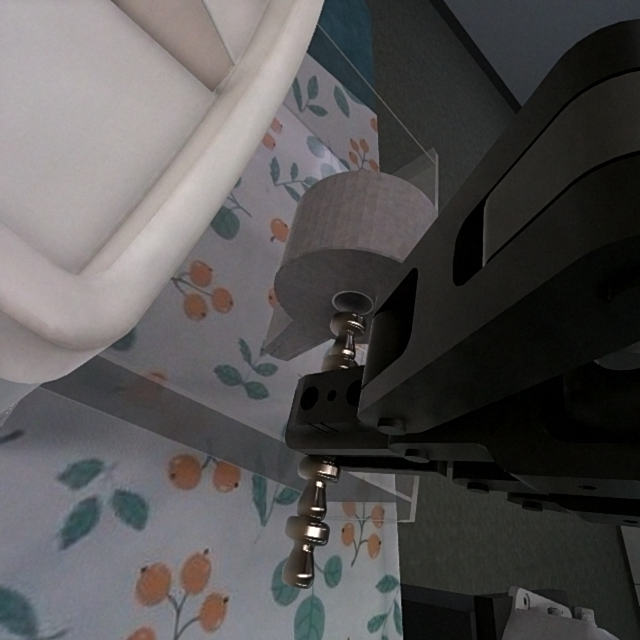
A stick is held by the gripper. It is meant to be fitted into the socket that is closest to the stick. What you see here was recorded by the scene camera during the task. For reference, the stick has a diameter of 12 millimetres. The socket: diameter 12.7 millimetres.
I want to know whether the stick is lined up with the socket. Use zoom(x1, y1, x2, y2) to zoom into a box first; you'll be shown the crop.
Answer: zoom(300, 270, 430, 400)
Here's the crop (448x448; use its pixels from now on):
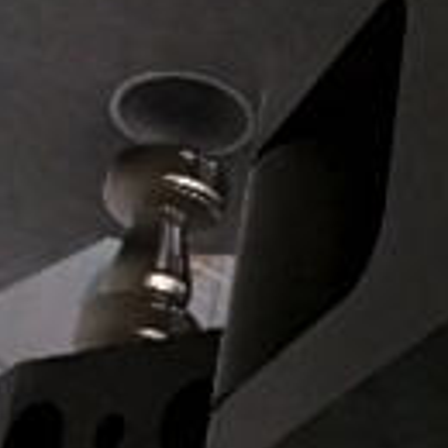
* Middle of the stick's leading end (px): (172, 166)
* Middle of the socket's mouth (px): (182, 115)
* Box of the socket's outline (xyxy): [117, 76, 248, 152]
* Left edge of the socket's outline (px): (117, 105)
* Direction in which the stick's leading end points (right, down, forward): [0.21, -0.86, 0.46]
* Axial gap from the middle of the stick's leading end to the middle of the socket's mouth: 3.2 mm
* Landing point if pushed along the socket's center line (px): (176, 139)
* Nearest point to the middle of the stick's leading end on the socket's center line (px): (177, 143)
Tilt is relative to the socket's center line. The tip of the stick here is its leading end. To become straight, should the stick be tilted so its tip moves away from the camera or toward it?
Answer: It should be tilted so its tip moves away from the camera.
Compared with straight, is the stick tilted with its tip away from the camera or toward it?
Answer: It's tilted with its tip toward the camera.
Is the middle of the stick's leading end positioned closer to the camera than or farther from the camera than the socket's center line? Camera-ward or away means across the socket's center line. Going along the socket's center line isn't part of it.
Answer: Farther
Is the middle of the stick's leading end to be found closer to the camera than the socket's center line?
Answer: No
